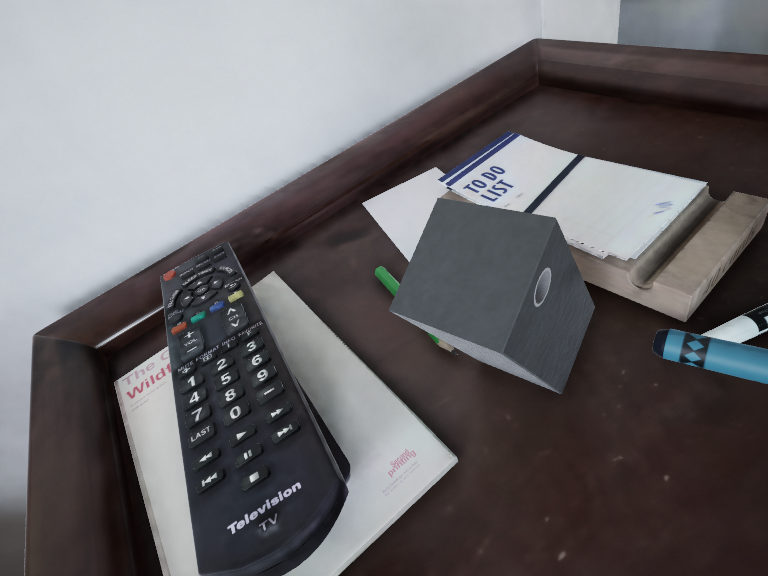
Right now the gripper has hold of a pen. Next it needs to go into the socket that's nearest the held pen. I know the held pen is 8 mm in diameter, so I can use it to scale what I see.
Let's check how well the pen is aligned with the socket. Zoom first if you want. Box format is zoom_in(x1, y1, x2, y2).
zoom_in(408, 140, 768, 500)
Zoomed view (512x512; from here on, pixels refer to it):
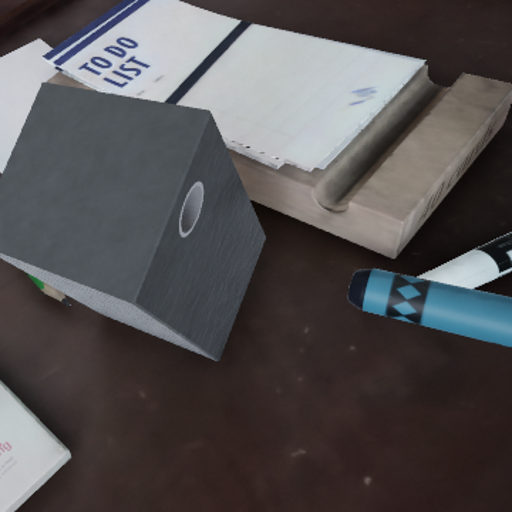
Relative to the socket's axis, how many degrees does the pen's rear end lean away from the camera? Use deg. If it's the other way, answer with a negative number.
-2
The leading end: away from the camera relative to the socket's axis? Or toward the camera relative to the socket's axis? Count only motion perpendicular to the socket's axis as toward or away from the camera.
Toward
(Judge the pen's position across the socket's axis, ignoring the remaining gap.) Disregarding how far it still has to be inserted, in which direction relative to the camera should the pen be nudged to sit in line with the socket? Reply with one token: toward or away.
away
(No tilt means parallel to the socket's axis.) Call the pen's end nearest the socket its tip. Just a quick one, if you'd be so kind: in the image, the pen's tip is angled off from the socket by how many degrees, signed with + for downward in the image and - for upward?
+4°
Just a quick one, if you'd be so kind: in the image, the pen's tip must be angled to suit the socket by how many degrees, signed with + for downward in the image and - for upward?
-4°
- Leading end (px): (349, 285)
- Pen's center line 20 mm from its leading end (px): (487, 317)
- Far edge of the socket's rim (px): (198, 212)
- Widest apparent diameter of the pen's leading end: 37 px
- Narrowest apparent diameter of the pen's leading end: 5 px
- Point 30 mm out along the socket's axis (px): (344, 250)
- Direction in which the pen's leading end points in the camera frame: [-0.76, -0.19, 0.62]
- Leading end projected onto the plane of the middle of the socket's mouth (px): (179, 234)
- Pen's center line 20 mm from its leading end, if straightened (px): (484, 325)
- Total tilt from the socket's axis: 5 deg
